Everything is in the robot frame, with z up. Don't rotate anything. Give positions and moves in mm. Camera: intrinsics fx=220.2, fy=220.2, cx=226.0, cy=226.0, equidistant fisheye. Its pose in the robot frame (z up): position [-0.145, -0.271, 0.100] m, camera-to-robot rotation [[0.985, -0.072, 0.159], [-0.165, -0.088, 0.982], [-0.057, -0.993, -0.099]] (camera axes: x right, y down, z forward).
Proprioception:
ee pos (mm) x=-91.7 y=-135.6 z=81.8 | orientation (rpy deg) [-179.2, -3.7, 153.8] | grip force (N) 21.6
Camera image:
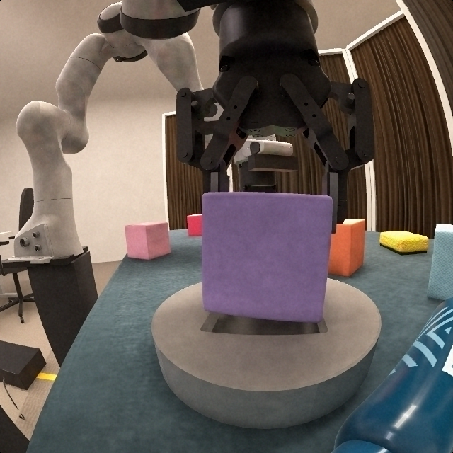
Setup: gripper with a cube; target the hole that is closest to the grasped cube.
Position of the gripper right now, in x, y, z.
x=-91.7 y=-135.6 z=81.8
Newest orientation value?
[-179.2, -3.7, 153.8]
